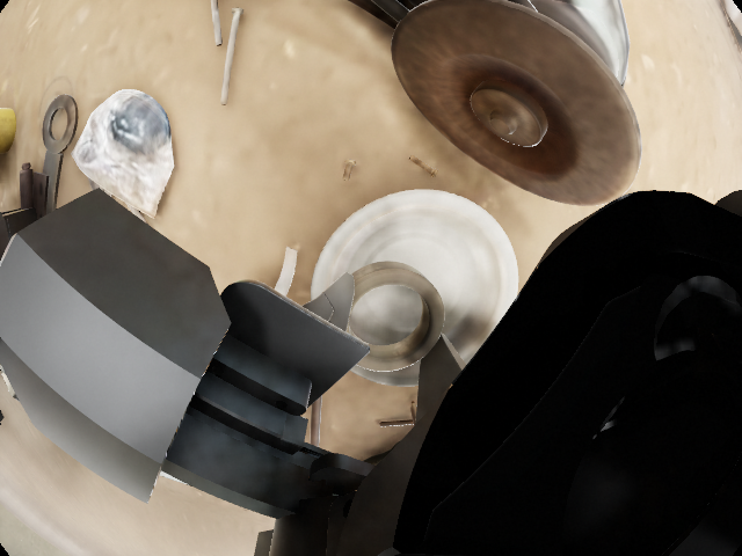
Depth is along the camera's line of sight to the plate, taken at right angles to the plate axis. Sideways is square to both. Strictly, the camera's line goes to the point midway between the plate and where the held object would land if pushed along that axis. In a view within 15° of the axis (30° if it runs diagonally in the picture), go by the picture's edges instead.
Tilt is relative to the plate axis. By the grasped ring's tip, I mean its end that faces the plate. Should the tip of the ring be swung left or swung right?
It should be swung right.
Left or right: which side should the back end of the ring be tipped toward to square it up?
Left
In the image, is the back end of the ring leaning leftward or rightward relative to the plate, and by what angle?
Rightward, 4°
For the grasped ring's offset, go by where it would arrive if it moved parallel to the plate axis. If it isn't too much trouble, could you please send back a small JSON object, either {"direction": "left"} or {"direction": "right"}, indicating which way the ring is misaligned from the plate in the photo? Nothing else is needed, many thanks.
{"direction": "left"}
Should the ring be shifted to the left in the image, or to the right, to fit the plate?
It should be shifted to the right.
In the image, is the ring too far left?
Yes
